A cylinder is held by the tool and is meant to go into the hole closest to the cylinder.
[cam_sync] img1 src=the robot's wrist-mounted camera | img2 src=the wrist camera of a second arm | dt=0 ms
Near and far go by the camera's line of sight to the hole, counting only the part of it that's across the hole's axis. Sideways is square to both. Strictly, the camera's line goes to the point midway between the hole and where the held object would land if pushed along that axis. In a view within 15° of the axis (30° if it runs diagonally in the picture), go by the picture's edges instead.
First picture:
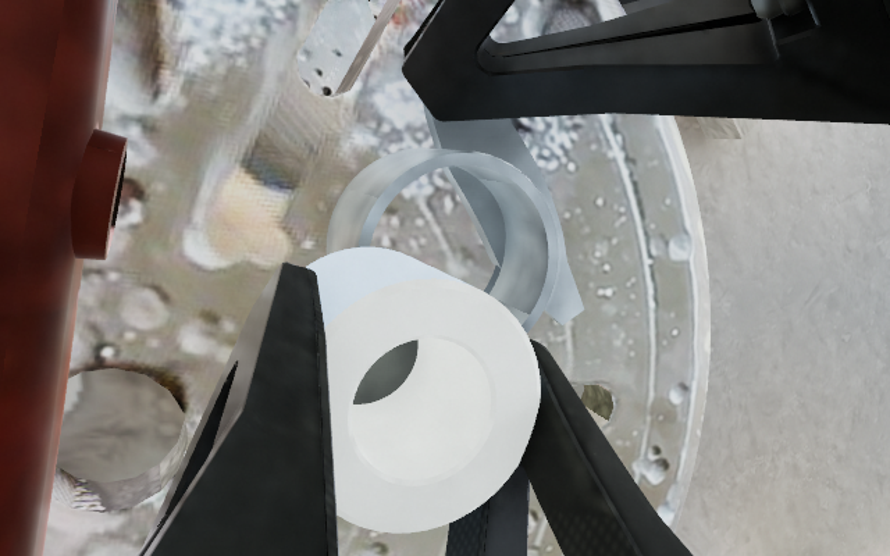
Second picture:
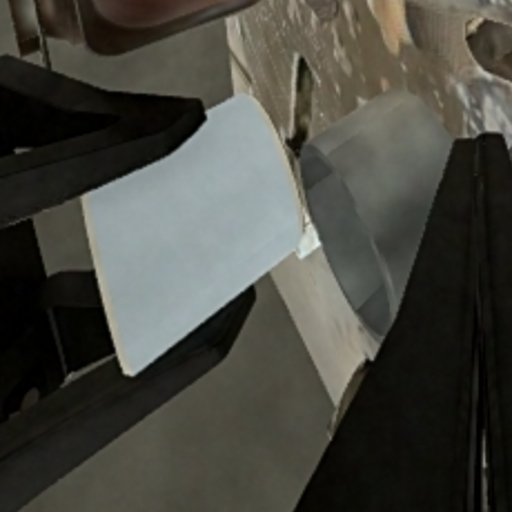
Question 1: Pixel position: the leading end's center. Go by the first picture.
(362, 347)
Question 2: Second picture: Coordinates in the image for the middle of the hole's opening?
(342, 239)
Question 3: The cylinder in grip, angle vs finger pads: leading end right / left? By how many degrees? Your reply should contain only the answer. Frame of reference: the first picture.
right, 0.1°
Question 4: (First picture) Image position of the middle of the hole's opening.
(462, 263)
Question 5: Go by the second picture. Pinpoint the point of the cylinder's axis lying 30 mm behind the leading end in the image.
(115, 263)
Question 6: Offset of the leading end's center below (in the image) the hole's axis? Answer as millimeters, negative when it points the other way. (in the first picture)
12.4
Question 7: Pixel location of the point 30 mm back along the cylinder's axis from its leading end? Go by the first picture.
(419, 406)
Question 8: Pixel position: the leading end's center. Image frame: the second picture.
(272, 163)
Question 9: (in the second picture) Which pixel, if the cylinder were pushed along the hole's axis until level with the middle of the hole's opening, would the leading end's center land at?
(292, 150)
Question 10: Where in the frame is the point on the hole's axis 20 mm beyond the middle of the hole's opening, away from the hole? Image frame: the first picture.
(510, 284)
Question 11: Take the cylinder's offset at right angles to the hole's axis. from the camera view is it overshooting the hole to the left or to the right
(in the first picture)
to the left
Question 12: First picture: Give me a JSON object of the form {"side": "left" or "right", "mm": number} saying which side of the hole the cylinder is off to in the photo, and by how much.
{"side": "left", "mm": 19.9}
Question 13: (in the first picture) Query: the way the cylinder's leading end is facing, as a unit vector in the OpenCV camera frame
[-0.35, -0.17, 0.92]
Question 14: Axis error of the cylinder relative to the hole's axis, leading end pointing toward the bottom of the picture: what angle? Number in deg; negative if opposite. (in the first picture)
0.4
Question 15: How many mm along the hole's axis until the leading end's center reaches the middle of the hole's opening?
4.6 mm
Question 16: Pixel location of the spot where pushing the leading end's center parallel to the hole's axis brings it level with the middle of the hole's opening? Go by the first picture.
(355, 340)
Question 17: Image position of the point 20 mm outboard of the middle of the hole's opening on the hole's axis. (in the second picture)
(241, 322)
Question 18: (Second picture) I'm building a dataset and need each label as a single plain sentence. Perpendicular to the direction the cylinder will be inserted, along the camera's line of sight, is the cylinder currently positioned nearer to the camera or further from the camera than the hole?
It is positioned further from the camera.
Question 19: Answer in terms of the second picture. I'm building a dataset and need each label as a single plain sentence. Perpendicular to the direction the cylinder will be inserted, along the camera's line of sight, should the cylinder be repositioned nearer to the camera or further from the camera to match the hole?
It should be repositioned nearer to the camera.
